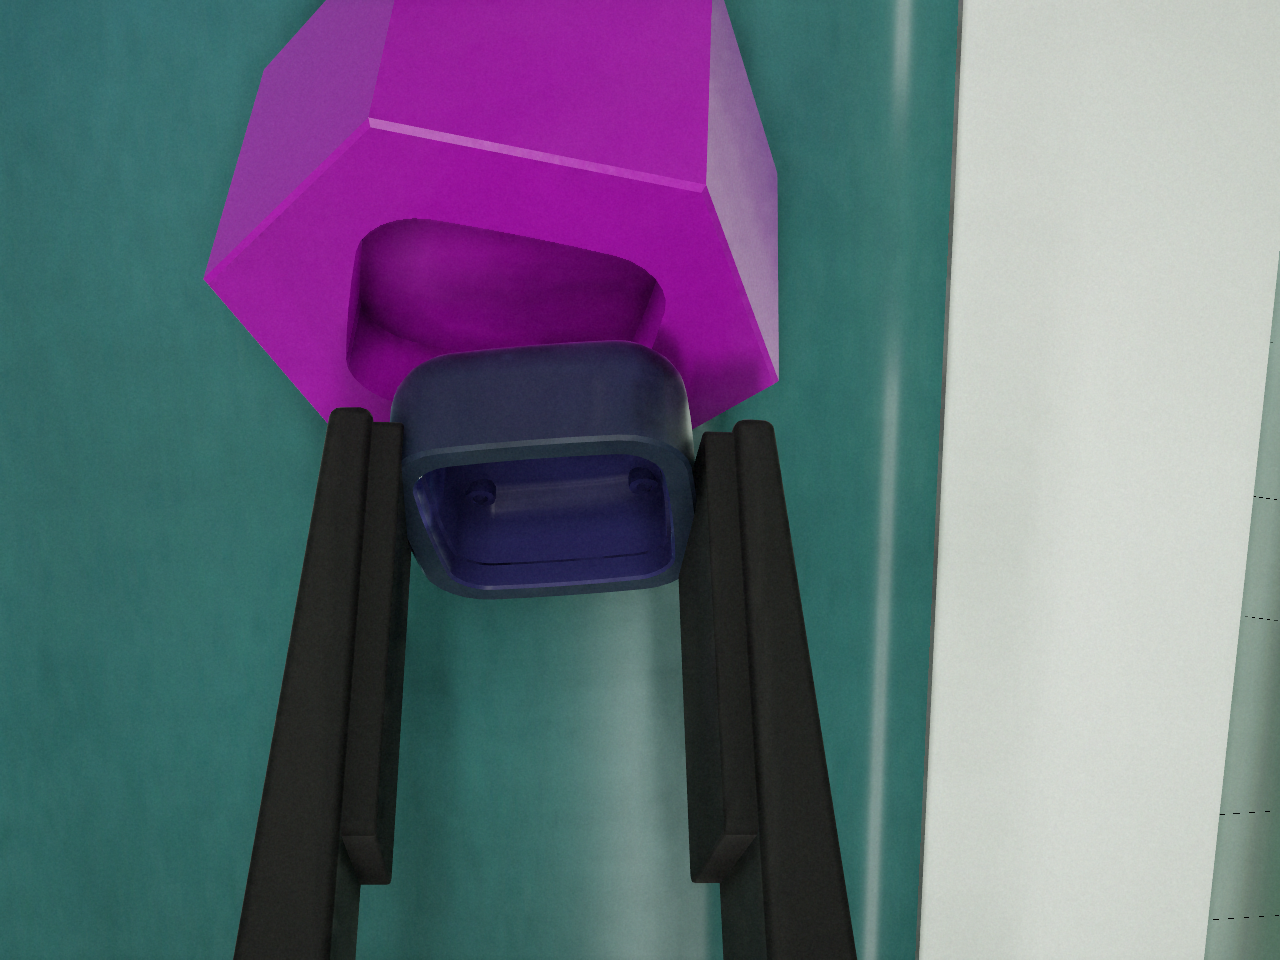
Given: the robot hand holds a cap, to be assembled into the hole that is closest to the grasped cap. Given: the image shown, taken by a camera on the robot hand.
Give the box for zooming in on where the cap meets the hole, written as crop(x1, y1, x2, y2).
crop(160, 130, 810, 780)
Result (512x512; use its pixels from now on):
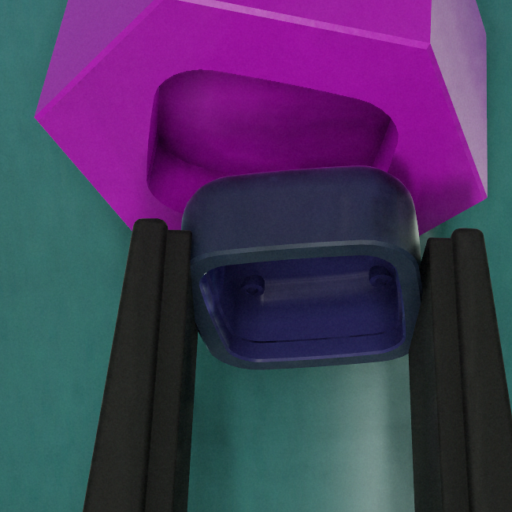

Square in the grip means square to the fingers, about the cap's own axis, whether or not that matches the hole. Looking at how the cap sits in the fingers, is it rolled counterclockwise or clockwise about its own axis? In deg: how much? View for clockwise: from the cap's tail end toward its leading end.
counterclockwise, 11.4 degrees

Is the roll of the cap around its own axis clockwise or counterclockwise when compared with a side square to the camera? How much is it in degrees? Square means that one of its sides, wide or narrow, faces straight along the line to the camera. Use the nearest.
counterclockwise, 8.9 degrees

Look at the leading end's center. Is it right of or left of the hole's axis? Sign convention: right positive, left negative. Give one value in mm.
+6

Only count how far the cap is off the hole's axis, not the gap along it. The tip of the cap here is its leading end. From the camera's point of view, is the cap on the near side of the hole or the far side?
The far side.

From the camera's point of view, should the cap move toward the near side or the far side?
Toward the near side.

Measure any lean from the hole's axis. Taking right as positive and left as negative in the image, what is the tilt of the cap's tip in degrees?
-4.6°

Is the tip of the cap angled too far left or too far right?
Too far left

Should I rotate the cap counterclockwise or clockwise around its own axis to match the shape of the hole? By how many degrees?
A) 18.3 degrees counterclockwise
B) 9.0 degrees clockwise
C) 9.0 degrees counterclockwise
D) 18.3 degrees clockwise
D

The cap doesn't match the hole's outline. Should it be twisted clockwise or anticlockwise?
clockwise

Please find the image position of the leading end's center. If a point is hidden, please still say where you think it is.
(307, 220)

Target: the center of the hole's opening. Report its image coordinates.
(267, 162)

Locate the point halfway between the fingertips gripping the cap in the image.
(307, 272)

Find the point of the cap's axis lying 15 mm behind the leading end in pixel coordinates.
(307, 310)

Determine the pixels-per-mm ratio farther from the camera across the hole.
4.5

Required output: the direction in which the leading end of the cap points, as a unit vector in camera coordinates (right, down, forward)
[-0.03, -0.84, 0.54]

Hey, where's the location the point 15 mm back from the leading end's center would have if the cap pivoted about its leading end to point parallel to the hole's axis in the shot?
(298, 311)

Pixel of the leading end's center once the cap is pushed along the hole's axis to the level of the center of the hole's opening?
(309, 203)
